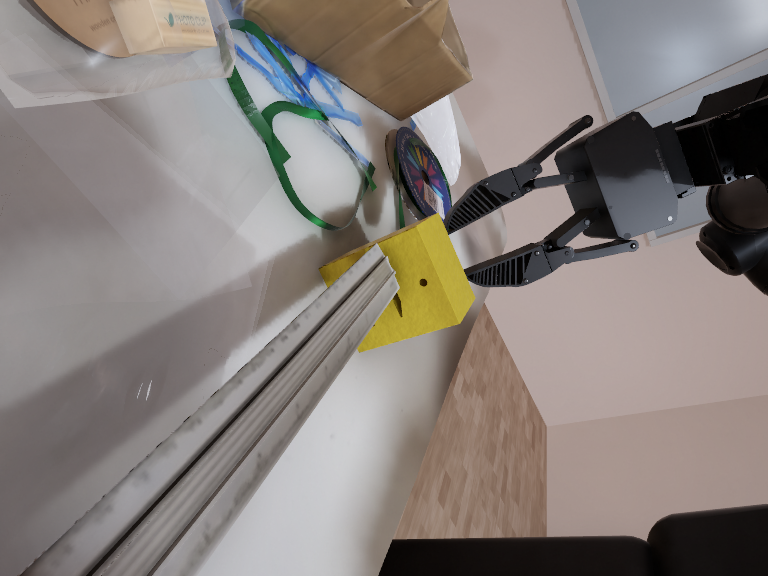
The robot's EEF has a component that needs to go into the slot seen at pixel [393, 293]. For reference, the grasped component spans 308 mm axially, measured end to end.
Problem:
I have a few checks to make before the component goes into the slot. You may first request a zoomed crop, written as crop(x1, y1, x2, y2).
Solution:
crop(260, 190, 450, 380)
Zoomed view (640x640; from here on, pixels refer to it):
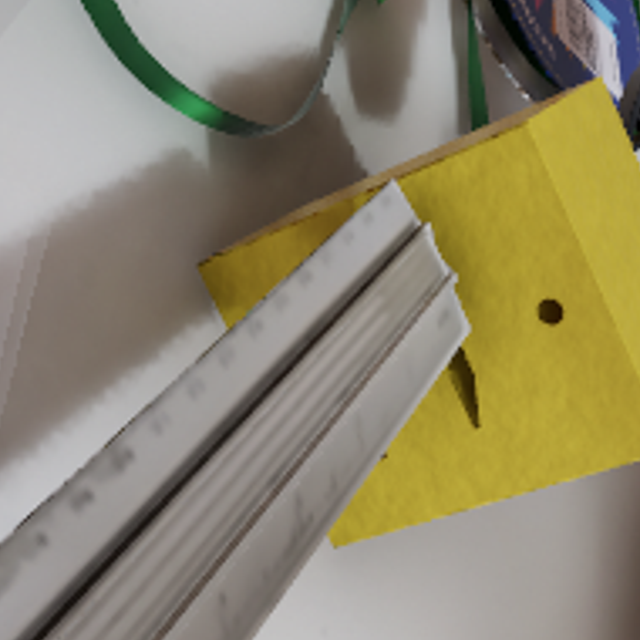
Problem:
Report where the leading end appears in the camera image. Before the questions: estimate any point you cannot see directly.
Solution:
(436, 253)
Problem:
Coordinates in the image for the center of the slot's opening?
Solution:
(449, 348)
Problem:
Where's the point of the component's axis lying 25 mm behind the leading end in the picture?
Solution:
(392, 304)
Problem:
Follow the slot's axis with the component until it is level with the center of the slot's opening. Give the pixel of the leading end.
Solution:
(447, 245)
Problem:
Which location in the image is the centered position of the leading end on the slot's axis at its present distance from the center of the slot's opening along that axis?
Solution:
(438, 357)
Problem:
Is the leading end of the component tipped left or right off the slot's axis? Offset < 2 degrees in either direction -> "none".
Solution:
left
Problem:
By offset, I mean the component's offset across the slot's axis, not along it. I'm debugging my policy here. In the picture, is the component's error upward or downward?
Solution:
Upward
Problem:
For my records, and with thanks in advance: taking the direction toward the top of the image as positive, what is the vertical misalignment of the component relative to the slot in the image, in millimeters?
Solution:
+20.4 mm
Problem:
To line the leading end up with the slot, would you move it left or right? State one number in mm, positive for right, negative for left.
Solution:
+0.5
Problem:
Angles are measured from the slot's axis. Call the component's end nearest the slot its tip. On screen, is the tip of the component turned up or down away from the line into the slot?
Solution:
up
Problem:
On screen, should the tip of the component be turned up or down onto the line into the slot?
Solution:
down
